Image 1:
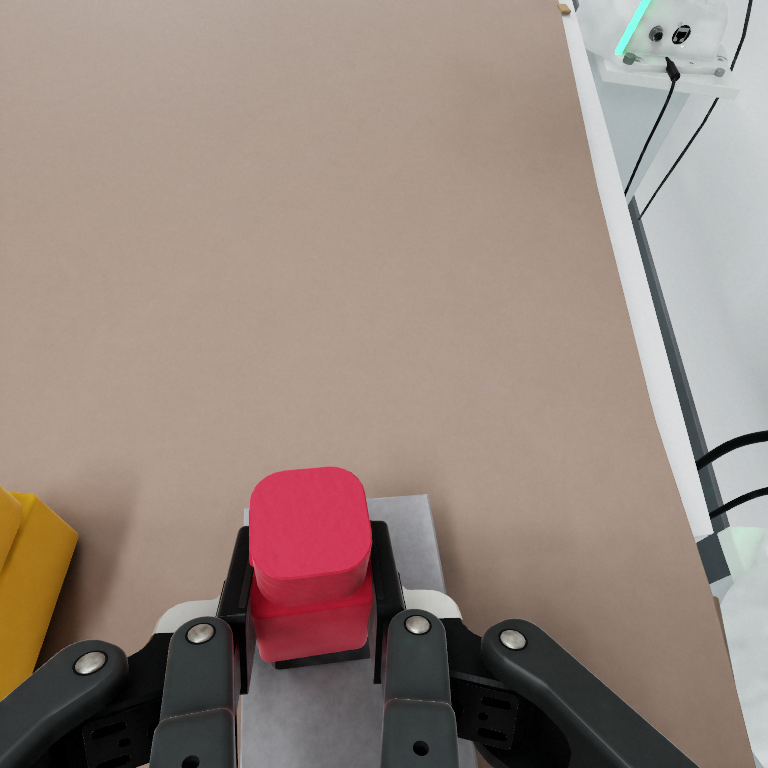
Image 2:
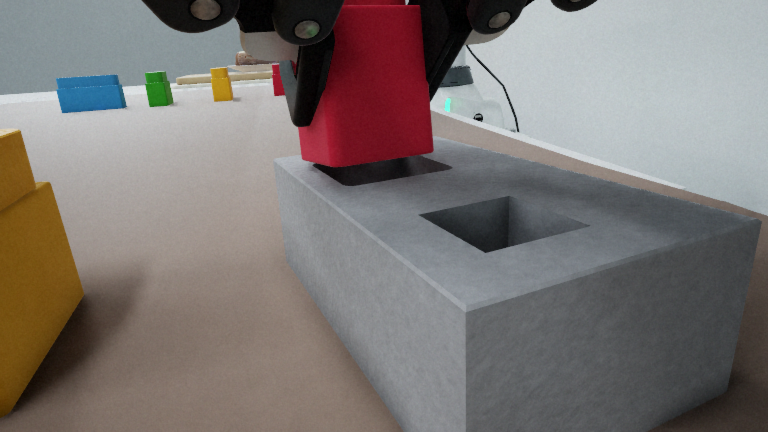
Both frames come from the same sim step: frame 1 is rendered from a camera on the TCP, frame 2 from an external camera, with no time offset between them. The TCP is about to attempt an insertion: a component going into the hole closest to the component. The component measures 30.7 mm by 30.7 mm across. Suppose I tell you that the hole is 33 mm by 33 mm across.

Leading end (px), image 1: (310, 601)
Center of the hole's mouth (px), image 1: (323, 604)
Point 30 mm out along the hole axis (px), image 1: (326, 578)
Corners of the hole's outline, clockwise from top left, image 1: (268, 555), (370, 546), (383, 656), (269, 671)
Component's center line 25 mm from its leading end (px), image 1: (310, 569)
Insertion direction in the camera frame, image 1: [-0.11, 0.56, 0.82]
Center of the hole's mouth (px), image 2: (379, 166)
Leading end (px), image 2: (365, 156)
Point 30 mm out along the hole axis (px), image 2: (372, 59)
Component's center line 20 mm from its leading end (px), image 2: (358, 85)
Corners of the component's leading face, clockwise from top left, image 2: (299, 160), (388, 147), (438, 152), (334, 168)
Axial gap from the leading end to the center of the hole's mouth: 3 mm
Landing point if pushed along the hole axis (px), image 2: (366, 167)
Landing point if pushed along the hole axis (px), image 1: (310, 603)
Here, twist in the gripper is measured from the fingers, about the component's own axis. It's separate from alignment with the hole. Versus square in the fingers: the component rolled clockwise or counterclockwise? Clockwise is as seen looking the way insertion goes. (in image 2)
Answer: Counterclockwise
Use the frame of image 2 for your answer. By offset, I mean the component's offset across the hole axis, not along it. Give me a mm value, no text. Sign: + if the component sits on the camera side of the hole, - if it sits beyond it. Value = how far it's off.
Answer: 1
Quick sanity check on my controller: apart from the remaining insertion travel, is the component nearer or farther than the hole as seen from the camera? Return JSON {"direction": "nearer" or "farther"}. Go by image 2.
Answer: {"direction": "nearer"}
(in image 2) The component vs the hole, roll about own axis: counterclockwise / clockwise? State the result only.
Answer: Counterclockwise
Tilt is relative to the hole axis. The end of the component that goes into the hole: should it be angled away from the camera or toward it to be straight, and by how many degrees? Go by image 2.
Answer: Away from the camera, 5°
